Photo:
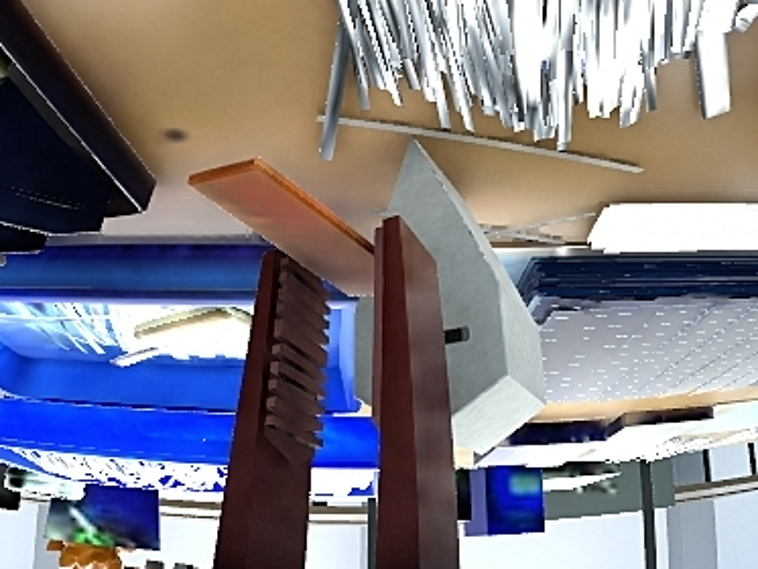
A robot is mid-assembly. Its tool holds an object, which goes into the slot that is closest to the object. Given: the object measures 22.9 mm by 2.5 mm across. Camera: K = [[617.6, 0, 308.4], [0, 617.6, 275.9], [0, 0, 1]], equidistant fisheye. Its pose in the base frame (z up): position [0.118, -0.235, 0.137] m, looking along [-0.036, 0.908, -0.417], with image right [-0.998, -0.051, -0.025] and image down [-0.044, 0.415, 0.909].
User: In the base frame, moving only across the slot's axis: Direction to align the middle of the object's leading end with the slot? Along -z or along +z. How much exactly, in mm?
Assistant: 3.9 mm +z

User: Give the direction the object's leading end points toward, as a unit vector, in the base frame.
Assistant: [-0.60, 0.80, -0.01]

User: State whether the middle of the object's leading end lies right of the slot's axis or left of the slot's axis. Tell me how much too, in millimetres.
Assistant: 3.7 mm right

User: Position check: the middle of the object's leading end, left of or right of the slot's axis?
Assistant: Right

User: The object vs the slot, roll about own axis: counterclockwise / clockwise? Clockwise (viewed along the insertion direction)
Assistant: Clockwise

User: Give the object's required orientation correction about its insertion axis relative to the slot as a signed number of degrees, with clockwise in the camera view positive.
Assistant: -9°

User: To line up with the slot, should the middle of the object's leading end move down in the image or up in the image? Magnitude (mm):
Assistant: 3.8 mm down

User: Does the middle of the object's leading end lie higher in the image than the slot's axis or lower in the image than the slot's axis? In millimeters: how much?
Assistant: 3.8 mm higher

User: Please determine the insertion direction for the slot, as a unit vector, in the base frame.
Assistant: [-0.60, 0.80, 0.00]

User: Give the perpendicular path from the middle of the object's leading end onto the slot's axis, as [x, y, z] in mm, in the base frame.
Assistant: [2.9, 2.2, 3.9]

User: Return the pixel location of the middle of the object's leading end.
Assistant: [386, 290]

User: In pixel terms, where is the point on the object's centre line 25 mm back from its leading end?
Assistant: [336, 253]

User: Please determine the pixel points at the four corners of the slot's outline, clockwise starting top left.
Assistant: [388, 341], [461, 327], [462, 340], [388, 354]

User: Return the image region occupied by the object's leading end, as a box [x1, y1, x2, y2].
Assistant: [348, 283, 427, 297]

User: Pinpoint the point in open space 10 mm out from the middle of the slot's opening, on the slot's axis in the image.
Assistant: [410, 331]

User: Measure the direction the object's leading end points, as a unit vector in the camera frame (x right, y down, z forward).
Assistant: [0.56, 0.35, 0.75]

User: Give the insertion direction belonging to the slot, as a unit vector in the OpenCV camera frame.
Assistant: [0.55, 0.36, 0.75]

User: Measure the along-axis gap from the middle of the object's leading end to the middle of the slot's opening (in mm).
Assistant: 32.2

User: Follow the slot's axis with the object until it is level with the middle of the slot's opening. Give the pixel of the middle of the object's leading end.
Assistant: [435, 326]

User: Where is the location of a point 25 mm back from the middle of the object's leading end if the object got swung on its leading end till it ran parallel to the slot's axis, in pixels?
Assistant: [336, 253]
